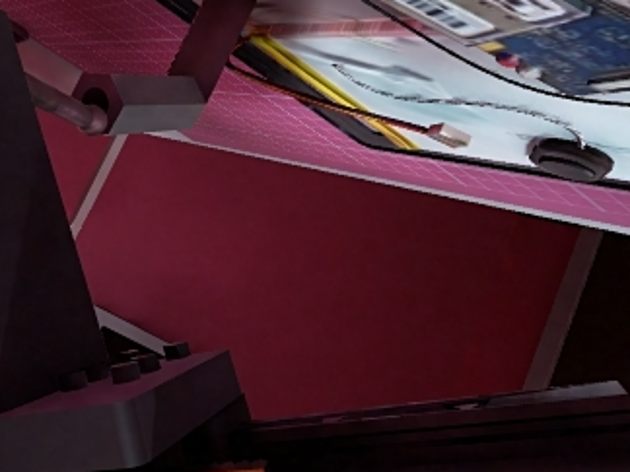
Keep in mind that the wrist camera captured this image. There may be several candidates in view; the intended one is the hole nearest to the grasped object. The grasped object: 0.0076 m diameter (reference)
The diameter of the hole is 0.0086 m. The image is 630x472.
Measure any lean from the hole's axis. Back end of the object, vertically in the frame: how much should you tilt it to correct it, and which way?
15°, down
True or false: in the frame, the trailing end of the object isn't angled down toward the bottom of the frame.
True
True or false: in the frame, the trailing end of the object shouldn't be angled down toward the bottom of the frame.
False
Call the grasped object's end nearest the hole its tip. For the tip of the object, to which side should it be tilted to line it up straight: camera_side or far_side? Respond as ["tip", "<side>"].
["tip", "camera_side"]
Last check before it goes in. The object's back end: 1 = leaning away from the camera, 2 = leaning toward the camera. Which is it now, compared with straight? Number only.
2
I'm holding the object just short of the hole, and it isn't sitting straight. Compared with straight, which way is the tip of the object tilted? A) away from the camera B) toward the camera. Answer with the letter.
A
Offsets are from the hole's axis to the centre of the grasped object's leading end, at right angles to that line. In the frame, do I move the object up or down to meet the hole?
up
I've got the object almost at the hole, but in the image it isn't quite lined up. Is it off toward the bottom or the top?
bottom
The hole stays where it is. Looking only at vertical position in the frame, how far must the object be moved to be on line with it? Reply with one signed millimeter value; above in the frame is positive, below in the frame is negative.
+4.8 mm
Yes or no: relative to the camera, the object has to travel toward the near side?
No
